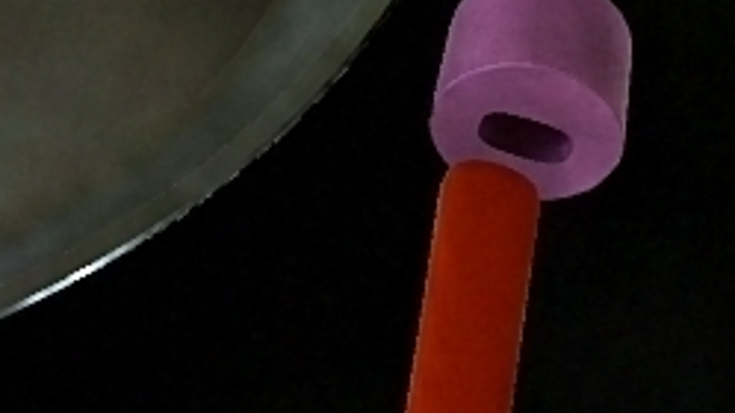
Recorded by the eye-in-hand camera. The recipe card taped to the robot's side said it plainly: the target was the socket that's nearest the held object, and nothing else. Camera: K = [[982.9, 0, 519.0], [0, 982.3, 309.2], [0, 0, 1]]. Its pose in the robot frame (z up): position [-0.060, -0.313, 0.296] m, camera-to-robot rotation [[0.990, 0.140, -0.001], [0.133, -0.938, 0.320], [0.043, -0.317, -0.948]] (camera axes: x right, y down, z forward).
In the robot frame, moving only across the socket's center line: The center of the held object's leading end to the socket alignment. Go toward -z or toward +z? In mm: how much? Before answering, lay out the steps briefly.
Move to the right ≈ 4.5 mm, along [1.00, -0.01, -0.04]
Move further from the camera ≈ 6.9 mm, along [-0.04, -0.24, -0.97]
z: 4.5 × -0.04 + 6.9 × -0.97 = -6.9 mm
=> 6.9 mm -z

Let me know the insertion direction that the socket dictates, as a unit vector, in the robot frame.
[0.00, 0.97, -0.24]

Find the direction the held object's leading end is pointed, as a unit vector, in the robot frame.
[-0.02, 0.97, -0.22]

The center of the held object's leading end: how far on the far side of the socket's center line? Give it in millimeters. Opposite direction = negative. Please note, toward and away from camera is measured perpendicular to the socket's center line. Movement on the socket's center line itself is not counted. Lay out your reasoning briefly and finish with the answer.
Leading end at (494, 170), socket at (525, 138)
Gap along the axis ≈ 14.3 mm
Pushed straight in, it lands at (505, 107)
Its miss has a component of 27.0 px nearer to the camera
Scale that way ≈ 3.92 px/mm
Offset = 27.0 / 3.92 = 6.9 mm
=> -6.9

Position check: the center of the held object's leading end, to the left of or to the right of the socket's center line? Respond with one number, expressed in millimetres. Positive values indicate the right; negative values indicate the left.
-4.5

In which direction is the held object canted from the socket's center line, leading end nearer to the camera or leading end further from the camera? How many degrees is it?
1° nearer

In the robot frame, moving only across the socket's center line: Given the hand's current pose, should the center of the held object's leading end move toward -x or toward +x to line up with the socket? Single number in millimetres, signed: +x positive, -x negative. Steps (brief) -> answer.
Move to the right ≈ 4.5 mm, along [1.00, -0.01, -0.04]
Move further from the camera ≈ 6.9 mm, along [-0.04, -0.24, -0.97]
x: 4.5 × 1.0 + 6.9 × -0.04 = 4.2 mm
=> 4.2
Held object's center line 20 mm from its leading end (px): (479, 269)
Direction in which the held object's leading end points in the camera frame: [0.10, -0.85, 0.52]
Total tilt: 1°
